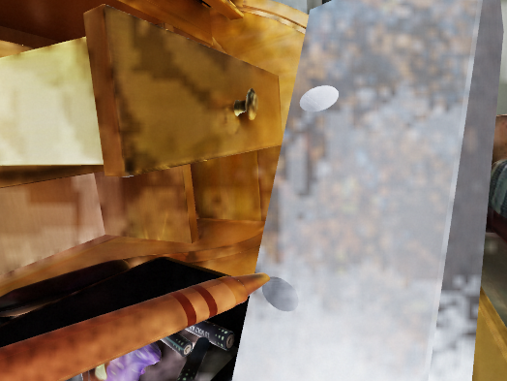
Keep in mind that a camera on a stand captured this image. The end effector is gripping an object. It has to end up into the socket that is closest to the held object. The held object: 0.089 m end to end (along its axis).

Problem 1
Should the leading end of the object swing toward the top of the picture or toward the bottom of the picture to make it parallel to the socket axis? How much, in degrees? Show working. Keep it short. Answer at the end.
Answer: Leading end at (265, 276)
30 mm back along its center line: (156, 317)
If it were straight, that would be at (161, 282)
The difference has a component of 34.6 px toward the bottom of the picture
At about 5.41 px/mm, that's 34.6 / 5.41 = 6.4 mm
Its back end leans asin(6.4 / 30) = 12° that way, so its leading end points toward the top of the picture
Answer: Down, 12°
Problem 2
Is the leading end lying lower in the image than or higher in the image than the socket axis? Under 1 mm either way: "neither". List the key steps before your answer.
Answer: Leading end at (265, 276), socket at (279, 293)
Gap along the axis ≈ 3.4 mm
Pushed straight in, it lands at (273, 276)
Its miss has a component of 17.8 px toward the top of the picture
Scale that way ≈ 3.75 px/mm
Offset = 17.8 / 3.75 = 4.7 mm
Answer: Higher
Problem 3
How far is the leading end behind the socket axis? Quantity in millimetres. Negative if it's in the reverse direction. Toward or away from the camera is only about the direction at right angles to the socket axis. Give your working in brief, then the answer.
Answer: Leading end at (265, 276), socket at (279, 293)
Gap along the axis ≈ 3.4 mm
Pushed straight in, it lands at (273, 276)
Its miss has a component of 3.7 px away from the viewer
Scale that way ≈ 2.6 px/mm
Offset = 3.7 / 2.6 = 1.4 mm
Answer: 1.4
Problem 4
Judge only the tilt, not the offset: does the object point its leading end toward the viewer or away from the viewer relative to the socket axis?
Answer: Toward
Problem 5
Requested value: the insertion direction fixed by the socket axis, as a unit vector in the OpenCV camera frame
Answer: [0.66, 0.21, 0.72]
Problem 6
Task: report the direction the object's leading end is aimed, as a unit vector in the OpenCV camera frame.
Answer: [0.70, -0.02, 0.72]
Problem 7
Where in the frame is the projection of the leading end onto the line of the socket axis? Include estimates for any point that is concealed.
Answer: (270, 294)
